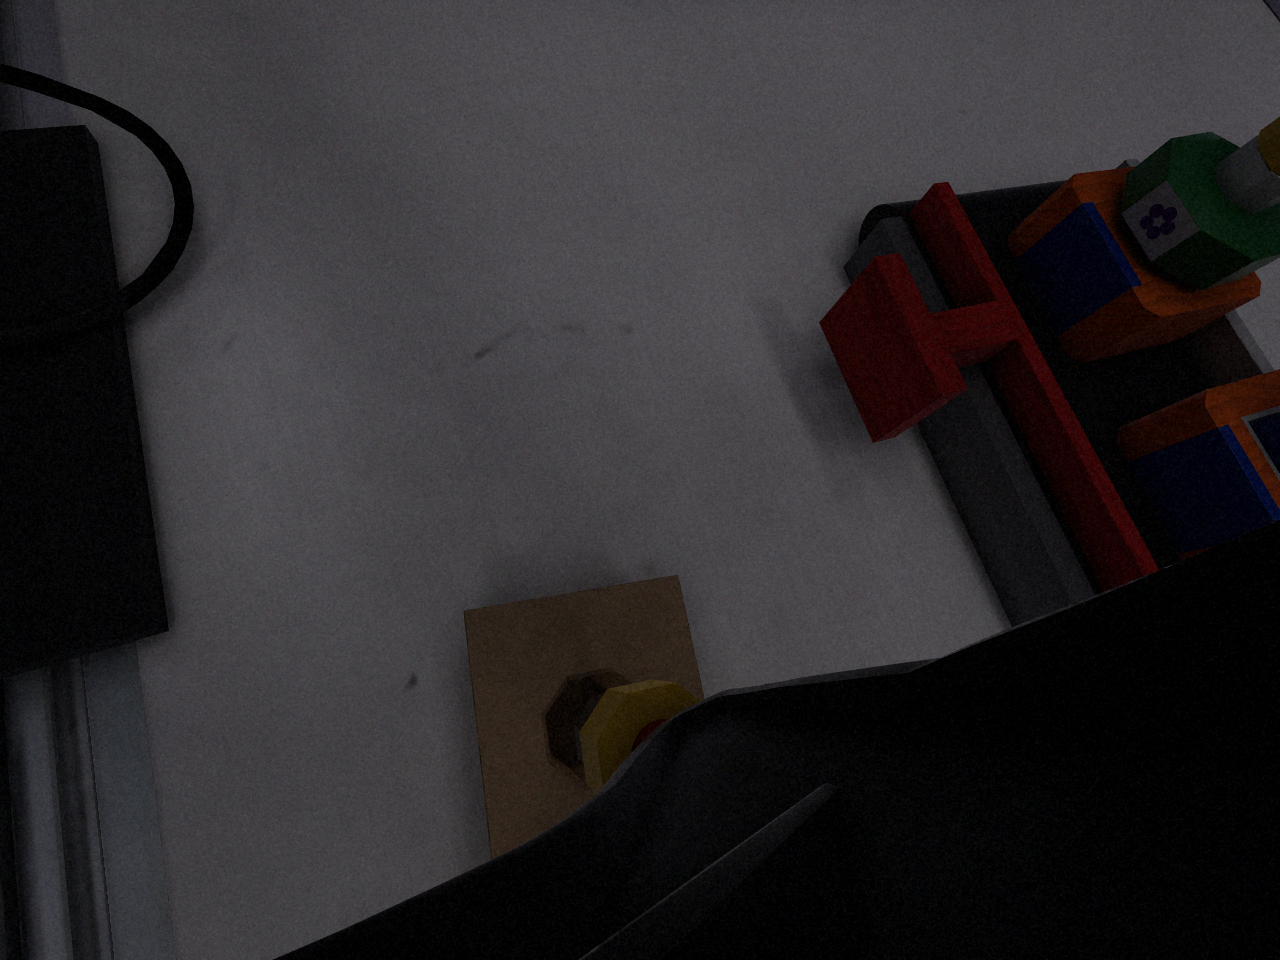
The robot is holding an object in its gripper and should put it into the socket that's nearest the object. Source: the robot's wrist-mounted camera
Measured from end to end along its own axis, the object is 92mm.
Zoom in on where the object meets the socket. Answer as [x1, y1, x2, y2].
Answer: [480, 630, 690, 840]
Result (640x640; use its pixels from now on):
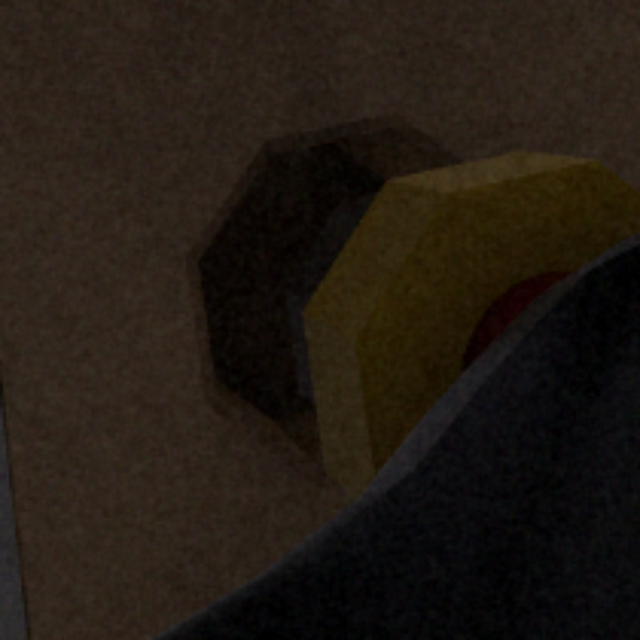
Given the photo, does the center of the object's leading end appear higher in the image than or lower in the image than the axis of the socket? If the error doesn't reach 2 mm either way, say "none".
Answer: none
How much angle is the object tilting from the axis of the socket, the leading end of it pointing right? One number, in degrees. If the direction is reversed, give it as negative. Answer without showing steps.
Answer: -6
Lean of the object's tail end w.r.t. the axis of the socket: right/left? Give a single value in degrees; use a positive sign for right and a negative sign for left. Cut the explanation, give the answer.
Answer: 6
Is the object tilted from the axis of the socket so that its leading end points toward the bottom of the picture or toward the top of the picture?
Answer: up
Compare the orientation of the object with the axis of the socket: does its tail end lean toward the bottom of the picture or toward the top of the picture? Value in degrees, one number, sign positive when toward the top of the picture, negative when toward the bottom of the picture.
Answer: -4
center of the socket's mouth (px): (359,294)
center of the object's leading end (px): (406,312)
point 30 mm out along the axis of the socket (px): (424,314)
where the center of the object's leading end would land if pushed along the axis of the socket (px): (355,296)
